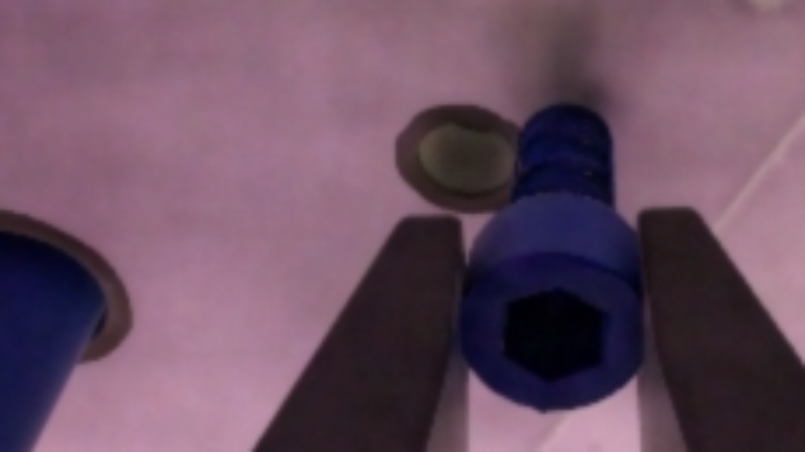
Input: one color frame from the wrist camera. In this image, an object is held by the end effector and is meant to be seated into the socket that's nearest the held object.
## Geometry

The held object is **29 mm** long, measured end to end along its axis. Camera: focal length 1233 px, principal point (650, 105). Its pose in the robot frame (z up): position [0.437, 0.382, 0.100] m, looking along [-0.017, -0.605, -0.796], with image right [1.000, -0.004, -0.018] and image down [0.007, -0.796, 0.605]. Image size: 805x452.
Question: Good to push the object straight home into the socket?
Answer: No. Swing the object's rear end 13 degrees away from the camera, pivoting on its leading end. Shift the object 8 mm left and 5 mm away from the camera. Then guide it straight in.
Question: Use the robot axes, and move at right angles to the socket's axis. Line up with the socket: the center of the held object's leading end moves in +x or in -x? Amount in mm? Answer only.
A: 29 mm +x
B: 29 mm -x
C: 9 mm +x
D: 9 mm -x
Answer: D
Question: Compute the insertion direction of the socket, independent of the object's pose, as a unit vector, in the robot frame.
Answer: [0.00, 0.00, -1.00]
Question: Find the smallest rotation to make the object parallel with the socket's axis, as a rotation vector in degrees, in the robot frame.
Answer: [13, -2, 0]
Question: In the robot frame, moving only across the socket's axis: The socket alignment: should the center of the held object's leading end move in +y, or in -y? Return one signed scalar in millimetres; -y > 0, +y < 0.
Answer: 4
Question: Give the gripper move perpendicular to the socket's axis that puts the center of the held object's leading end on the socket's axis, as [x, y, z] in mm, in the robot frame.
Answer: [-9.2, -3.7, 0.0]
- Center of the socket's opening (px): (466, 161)
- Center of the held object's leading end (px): (566, 143)
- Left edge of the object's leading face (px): (518, 135)
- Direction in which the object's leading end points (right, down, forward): [-0.02, -0.42, 0.91]
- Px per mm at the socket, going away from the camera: 8.5
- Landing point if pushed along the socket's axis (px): (567, 130)
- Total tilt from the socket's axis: 13 degrees
